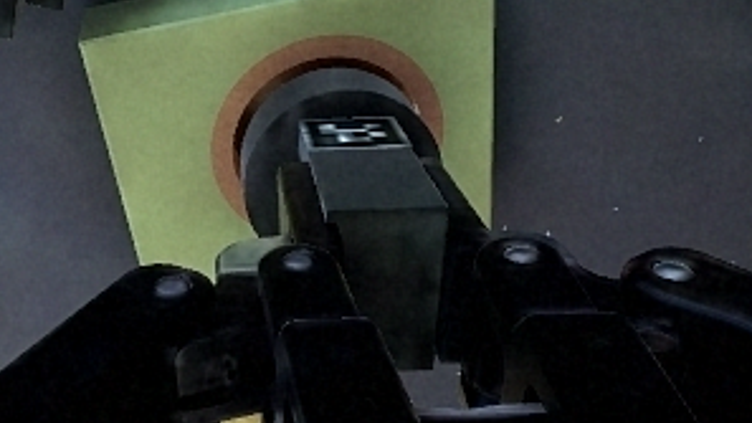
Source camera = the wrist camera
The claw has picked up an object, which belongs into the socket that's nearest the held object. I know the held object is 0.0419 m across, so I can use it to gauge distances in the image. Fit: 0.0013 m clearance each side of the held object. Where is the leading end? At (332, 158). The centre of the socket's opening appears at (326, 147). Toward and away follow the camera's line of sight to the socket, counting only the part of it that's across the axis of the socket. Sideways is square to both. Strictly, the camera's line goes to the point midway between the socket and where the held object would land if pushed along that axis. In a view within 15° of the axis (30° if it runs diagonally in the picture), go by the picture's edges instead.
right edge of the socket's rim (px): (419, 114)
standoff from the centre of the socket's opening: 6.4 mm
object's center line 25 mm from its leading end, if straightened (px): (351, 216)

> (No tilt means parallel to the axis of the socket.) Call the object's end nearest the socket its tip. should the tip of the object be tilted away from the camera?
no

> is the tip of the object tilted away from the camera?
yes
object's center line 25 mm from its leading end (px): (347, 198)
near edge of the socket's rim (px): (299, 63)

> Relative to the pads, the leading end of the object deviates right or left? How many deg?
1° right
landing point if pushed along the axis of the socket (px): (327, 145)
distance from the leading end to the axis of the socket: 0.5 mm
